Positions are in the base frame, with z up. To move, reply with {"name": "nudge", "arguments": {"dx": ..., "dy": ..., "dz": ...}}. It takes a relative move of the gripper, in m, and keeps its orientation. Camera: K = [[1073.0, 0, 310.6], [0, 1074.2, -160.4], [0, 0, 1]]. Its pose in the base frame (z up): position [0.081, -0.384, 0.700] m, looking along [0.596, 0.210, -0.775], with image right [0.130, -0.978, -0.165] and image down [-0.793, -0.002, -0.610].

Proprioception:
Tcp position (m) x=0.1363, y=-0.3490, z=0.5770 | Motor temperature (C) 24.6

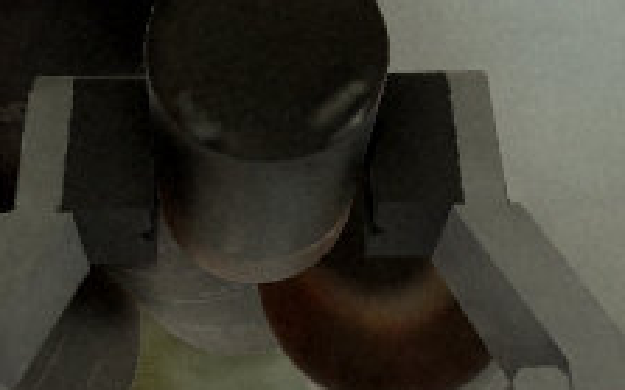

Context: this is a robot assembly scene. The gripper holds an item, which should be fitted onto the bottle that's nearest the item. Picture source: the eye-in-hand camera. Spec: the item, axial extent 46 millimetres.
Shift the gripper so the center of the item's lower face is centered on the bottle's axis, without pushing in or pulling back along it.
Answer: {"name": "nudge", "arguments": {"dx": -0.0004, "dy": -0.0160, "dz": 0.0000}}
